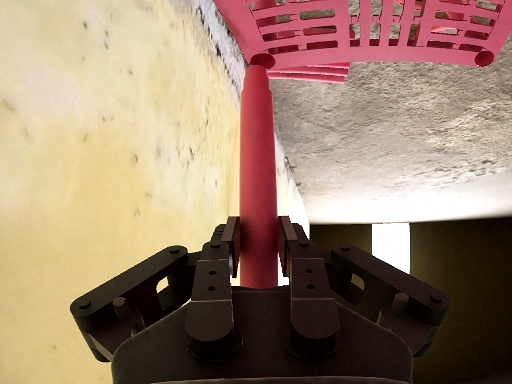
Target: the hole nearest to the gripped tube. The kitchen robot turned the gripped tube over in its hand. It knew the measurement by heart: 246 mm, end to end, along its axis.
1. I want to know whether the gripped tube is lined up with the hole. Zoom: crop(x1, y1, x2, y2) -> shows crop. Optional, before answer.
crop(200, 20, 310, 130)
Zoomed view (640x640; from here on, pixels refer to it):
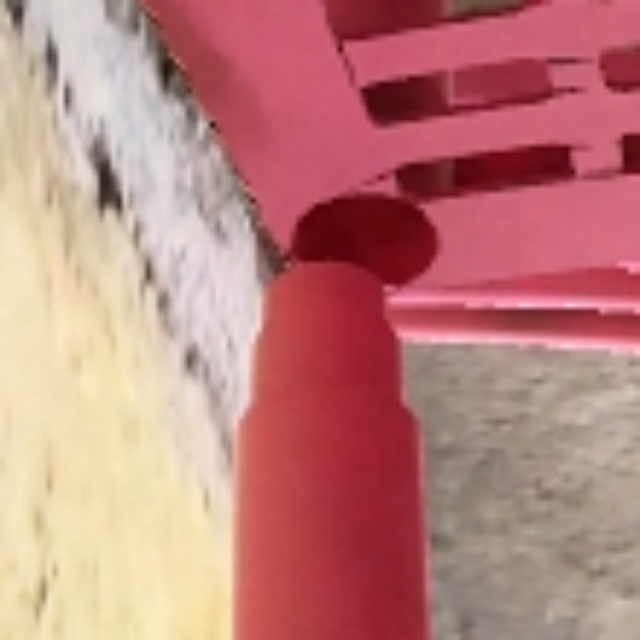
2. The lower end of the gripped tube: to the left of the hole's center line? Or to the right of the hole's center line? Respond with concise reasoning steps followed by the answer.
Leading end at (325, 303), hole at (365, 242)
Gap along the axis ≈ 10.7 mm
Pushed straight in, it lands at (328, 249)
Its miss has a component of 36.7 px to the left
Scale that way ≈ 6.94 px/mm
Offset = 36.7 / 6.94 = 5.3 mm
Answer: Left
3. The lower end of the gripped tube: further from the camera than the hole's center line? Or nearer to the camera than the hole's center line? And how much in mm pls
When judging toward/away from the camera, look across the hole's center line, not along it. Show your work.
Leading end at (325, 303), hole at (365, 242)
Gap along the axis ≈ 10.7 mm
Pushed straight in, it lands at (328, 249)
Its miss has a component of 9.0 px further from the camera
Scale that way ≈ 4.47 px/mm
Offset = 9.0 / 4.47 = 2.0 mm
Answer: 2.0 mm further
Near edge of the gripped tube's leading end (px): (326, 260)
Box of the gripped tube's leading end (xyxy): [261, 260, 389, 343]
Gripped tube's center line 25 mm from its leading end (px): (328, 440)
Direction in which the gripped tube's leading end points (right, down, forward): [-0.01, -0.97, 0.26]
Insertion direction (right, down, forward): [0.04, -0.97, 0.22]
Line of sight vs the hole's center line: 47°
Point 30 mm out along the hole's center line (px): (359, 403)
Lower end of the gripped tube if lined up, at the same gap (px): (363, 296)
